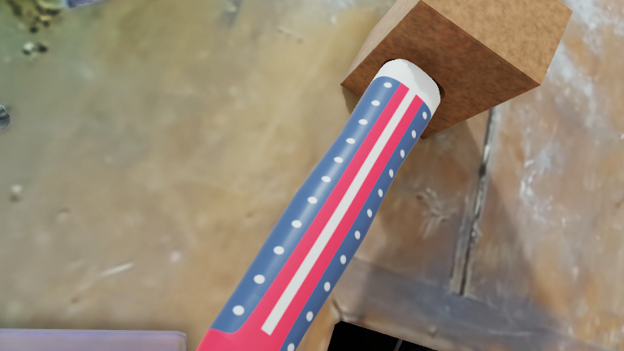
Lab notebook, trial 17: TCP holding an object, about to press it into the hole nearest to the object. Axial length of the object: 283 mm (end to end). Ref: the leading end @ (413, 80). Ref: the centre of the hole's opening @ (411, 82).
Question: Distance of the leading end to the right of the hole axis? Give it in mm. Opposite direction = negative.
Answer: 0.4

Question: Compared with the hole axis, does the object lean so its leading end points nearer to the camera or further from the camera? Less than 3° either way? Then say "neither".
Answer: further

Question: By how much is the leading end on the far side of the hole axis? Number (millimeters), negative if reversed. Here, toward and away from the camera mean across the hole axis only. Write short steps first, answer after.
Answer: Leading end at (413, 80), hole at (411, 82)
Gap along the axis ≈ 9.8 mm
Pushed straight in, it lands at (422, 63)
Its miss has a component of 21.2 px nearer to the camera
Scale that way ≈ 1.14 px/mm
Offset = 21.2 / 1.14 = 18.6 mm
So: -18.6
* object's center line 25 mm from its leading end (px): (390, 115)
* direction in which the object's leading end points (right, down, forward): [0.50, -0.71, 0.50]
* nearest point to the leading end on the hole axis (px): (403, 97)
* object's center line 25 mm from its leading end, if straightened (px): (390, 124)
